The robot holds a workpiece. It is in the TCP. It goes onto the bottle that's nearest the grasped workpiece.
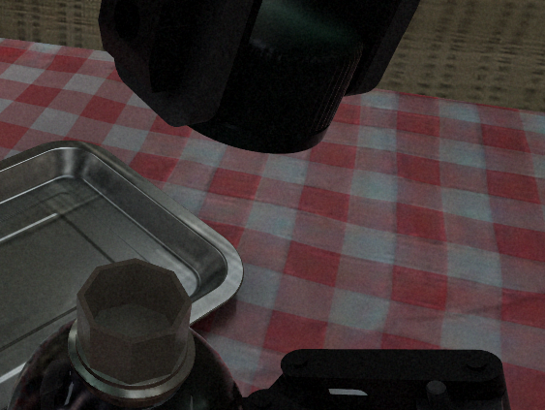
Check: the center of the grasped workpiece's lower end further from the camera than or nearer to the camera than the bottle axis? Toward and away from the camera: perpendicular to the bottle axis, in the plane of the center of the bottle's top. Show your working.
Leading end at (241, 106), bottle at (133, 297)
Gap along the axis ≈ 45.5 mm
Pushed straight on, it lands at (213, 287)
Its miss has a component of 21.2 px further from the camera
Scale that way ≈ 3.39 px/mm
Offset = 21.2 / 3.39 = 6.3 mm
Final answer: further
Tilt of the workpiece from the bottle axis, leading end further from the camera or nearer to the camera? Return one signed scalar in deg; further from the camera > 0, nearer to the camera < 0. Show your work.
If it were straight, the workpiece would be seen about 60° from end-on
It's seen about 63° from end-on
Its upper end leans 63 - 60 = 3° further from the camera, so its leading end points nearer to the camera
Final answer: -3
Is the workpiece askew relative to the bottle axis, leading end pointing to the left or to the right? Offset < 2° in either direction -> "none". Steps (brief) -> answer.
Leading end at (241, 106)
10 mm back along its center line: (259, 54)
If it were straight, that would be at (249, 54)
The difference has a component of 10.4 px to the right
At about 6.14 px/mm, that's 10.4 / 6.14 = 1.7 mm
Its upper end leans asin(1.7 / 10) = 10° that way, so its leading end points to the left
Final answer: left
